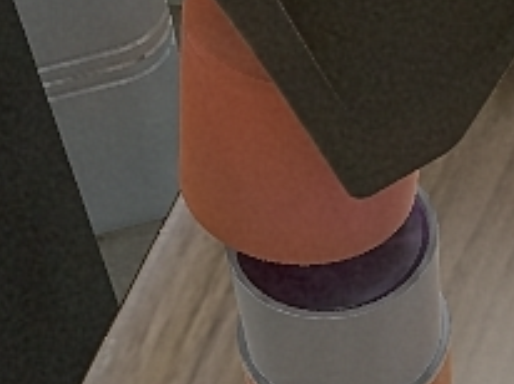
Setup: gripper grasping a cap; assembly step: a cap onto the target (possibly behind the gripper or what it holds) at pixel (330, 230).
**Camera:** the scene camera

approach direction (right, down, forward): [0.15, 0.65, 0.74]
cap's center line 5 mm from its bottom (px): (299, 145)
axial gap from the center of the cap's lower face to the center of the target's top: 5.0 mm
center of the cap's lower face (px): (297, 177)
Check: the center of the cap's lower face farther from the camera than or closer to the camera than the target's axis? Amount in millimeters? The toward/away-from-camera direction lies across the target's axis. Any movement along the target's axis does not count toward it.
4.4 mm farther
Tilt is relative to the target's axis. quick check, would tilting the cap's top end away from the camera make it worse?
yes
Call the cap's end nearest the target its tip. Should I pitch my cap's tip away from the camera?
Yes.
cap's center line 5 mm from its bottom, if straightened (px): (292, 147)
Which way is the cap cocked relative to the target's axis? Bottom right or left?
left
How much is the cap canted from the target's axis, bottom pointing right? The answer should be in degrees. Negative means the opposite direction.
-9.4
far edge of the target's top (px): (318, 152)
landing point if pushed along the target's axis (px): (301, 205)
